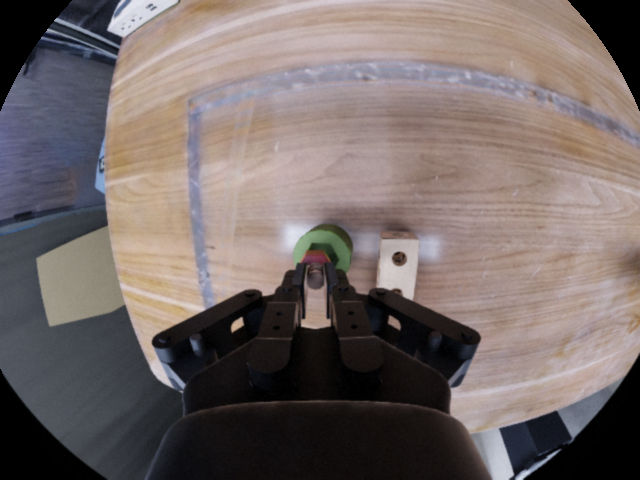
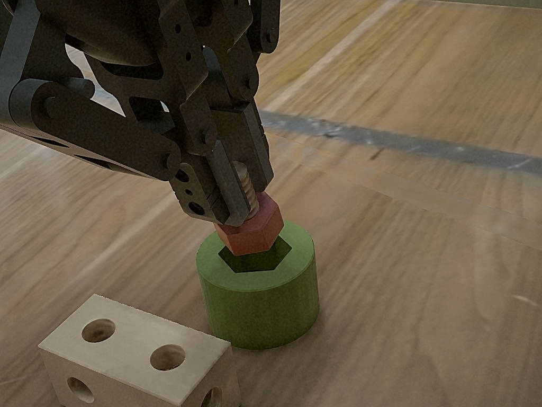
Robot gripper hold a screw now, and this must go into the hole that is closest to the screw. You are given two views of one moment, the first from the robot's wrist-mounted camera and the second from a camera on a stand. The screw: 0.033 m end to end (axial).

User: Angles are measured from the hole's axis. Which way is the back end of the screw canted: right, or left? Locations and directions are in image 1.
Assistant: It's canted right.
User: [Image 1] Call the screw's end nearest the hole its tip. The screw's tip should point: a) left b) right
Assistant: b
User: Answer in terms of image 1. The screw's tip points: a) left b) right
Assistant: a
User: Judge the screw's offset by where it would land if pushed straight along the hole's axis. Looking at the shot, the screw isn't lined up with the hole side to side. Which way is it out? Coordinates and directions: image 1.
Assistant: Left
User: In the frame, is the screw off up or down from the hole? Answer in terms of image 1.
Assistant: down
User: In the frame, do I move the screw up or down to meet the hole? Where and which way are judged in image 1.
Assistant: up
